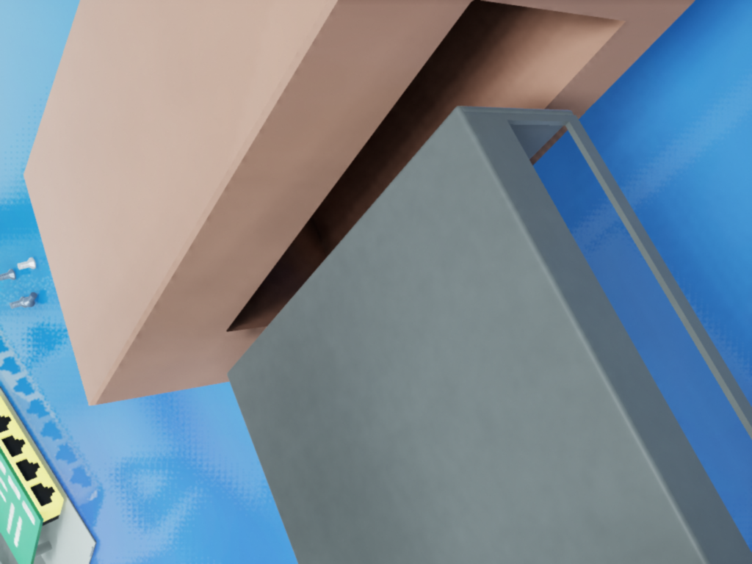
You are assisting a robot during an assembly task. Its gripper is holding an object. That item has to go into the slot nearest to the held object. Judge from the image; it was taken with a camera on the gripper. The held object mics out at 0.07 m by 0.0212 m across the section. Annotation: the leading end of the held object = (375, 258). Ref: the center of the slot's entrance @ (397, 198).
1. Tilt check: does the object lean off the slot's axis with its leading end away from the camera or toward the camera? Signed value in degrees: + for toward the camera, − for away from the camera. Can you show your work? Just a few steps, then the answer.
Leading end at (375, 258)
30 mm back along its center line: (460, 440)
If it were straight, that would be at (457, 440)
The difference has a component of 0.9 px away from the camera
At about 1.34 px/mm, that's 0.9 / 1.34 = 0.7 mm
Its rear end leans asin(0.7 / 30) = 1° that way, so its leading end points toward the camera
Answer: 1
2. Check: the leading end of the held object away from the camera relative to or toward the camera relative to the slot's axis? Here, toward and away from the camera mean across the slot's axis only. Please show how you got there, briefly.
Leading end at (375, 258), slot at (397, 198)
Gap along the axis ≈ 5.6 mm
Pushed straight in, it lands at (361, 227)
Its miss has a component of 11.6 px away from the camera
Scale that way ≈ 2.89 px/mm
Offset = 11.6 / 2.89 = 4.0 mm
Answer: away
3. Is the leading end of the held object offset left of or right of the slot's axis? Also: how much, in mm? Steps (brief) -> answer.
Leading end at (375, 258), slot at (397, 198)
Gap along the axis ≈ 5.6 mm
Pushed straight in, it lands at (361, 227)
Its miss has a component of 44.2 px left
Scale that way ≈ 6.63 px/mm
Offset = 44.2 / 6.63 = 6.7 mm
Answer: left, 6.7 mm
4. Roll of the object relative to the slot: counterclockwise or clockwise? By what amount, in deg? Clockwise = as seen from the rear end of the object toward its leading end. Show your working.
Across its leading end, its midline runs from (318, 264) to (427, 253)
Matched to the slot, that would run from (317, 265) to (428, 252)
So it's rolled about 1° clockwise
Answer: clockwise, 1°
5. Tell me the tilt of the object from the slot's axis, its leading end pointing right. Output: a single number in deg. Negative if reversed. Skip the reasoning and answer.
-1
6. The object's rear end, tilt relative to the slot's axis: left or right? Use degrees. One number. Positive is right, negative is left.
1
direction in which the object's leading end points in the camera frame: [-0.39, -0.85, 0.35]
